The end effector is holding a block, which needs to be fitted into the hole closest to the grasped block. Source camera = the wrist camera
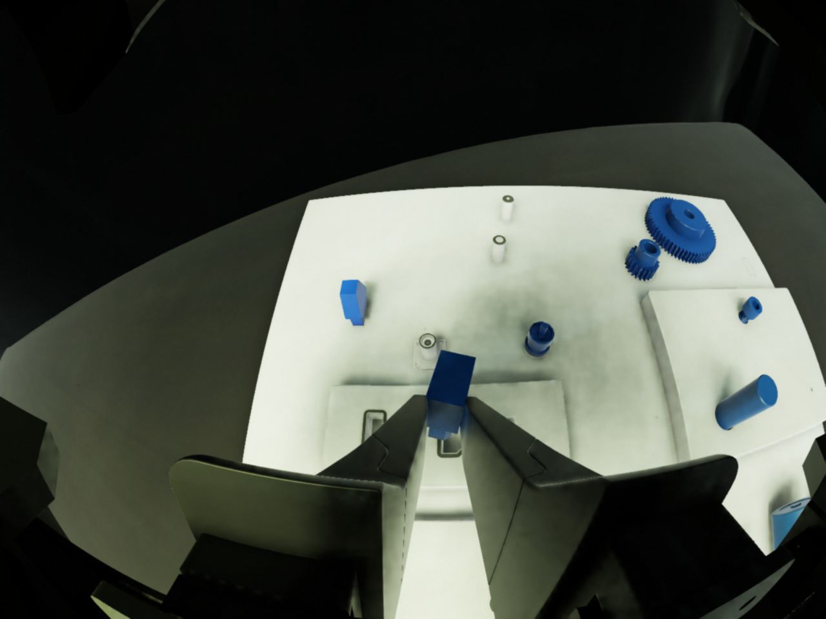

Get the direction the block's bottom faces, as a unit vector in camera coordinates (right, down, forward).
[-0.03, 0.77, 0.64]
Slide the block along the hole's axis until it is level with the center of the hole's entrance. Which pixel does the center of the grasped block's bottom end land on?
(446, 438)
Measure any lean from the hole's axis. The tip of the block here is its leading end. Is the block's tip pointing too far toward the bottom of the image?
Yes
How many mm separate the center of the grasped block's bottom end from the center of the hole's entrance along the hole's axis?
Unclear from nearly end-on: probably 22 to 39 mm. A side view would settle it.
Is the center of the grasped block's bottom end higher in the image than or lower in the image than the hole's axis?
lower
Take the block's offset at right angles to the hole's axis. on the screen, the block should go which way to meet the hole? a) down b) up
b
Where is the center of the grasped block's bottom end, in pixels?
(443, 420)
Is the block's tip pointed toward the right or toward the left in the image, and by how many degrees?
Toward the left, 8°
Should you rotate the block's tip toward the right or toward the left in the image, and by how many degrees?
Toward the right, 8°
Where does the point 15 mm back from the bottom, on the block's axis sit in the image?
(448, 397)
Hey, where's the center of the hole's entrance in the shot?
(453, 433)
